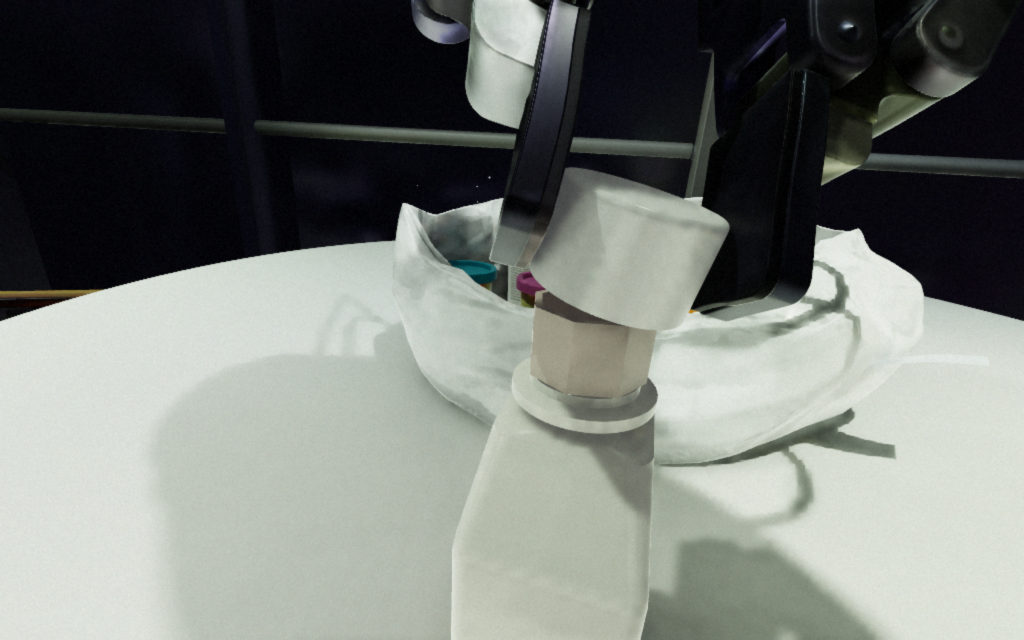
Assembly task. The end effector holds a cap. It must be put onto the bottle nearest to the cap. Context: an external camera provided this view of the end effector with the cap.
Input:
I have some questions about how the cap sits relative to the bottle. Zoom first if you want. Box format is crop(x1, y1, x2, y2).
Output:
crop(460, 190, 740, 470)
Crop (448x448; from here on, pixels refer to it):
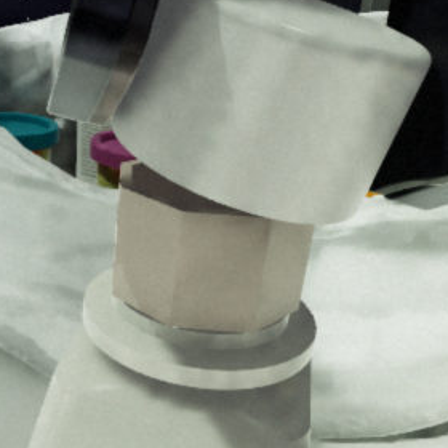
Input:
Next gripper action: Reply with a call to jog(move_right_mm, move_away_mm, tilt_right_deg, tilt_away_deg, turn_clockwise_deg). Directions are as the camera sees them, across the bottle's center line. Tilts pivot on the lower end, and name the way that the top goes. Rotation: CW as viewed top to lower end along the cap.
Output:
jog(-1.9, 2.2, -13, 5, 0)
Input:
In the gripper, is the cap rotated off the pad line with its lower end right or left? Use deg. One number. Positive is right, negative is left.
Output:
0
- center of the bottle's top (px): [214, 179]
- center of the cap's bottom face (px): [233, 155]
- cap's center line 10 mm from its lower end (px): [266, 75]
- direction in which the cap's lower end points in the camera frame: [-0.26, 0.85, 0.45]
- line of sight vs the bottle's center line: 73°
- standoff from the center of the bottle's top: 3.9 mm
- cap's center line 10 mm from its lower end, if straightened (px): [245, 70]
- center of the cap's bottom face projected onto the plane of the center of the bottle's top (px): [229, 186]
